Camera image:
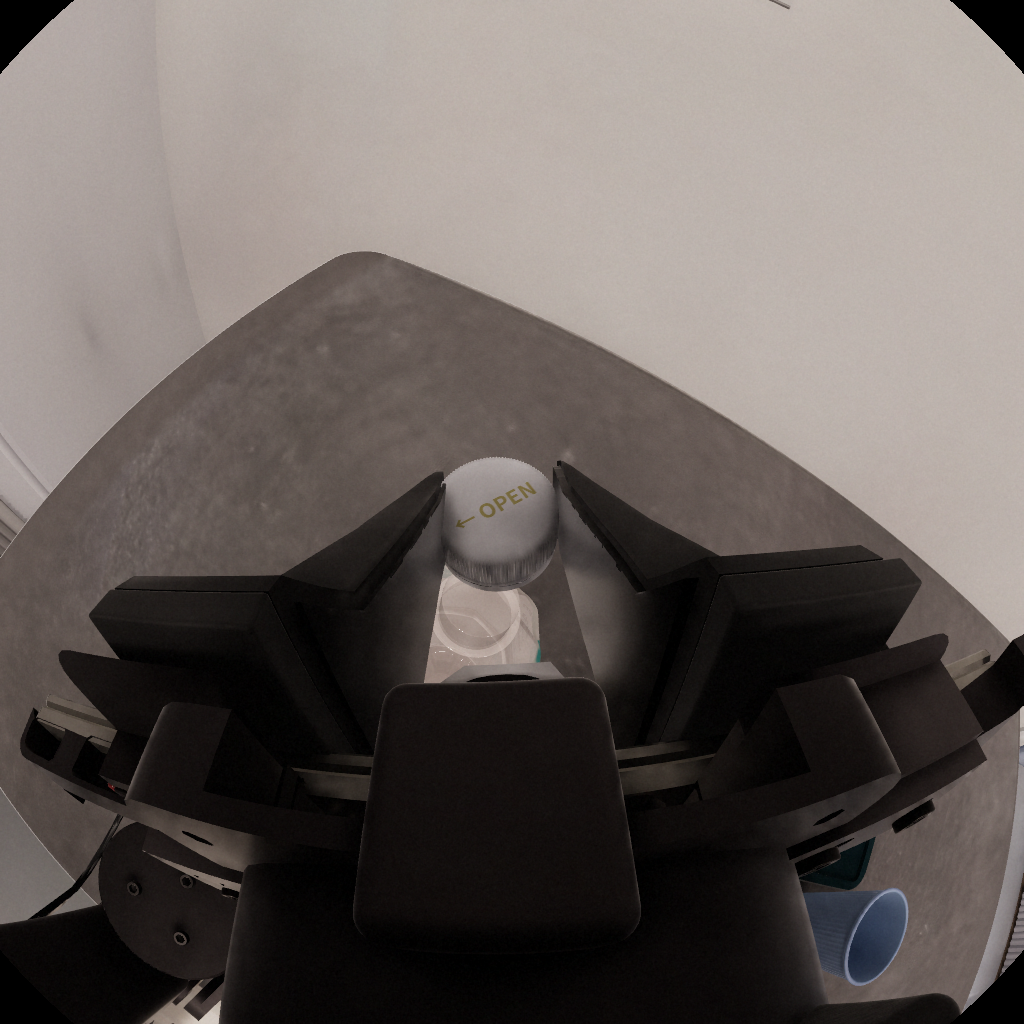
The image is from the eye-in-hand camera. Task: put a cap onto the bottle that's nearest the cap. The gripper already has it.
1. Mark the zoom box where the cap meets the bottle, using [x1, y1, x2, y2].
[340, 400, 600, 660]
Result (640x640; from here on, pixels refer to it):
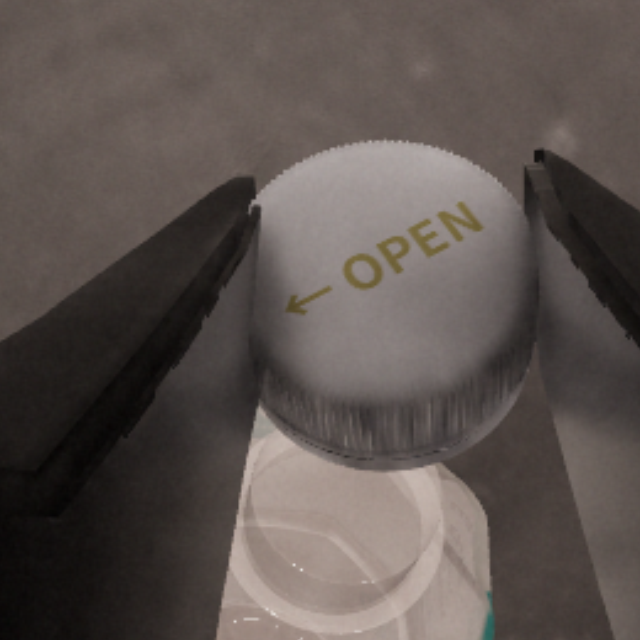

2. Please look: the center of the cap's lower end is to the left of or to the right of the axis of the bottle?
Left

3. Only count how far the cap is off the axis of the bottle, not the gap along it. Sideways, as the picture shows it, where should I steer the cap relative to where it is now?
Further right

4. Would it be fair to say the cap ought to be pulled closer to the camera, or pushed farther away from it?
pulled

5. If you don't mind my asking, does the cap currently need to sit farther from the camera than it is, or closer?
closer
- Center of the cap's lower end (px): (387, 339)
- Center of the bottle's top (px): (348, 490)
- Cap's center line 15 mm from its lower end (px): (380, 259)
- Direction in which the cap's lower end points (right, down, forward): [0.02, 0.54, 0.84]
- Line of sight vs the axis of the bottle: 21°
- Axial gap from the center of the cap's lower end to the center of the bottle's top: 31.4 mm
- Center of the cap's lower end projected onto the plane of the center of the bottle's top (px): (344, 449)
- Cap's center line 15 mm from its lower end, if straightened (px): (415, 266)
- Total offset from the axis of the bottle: 5.6 mm
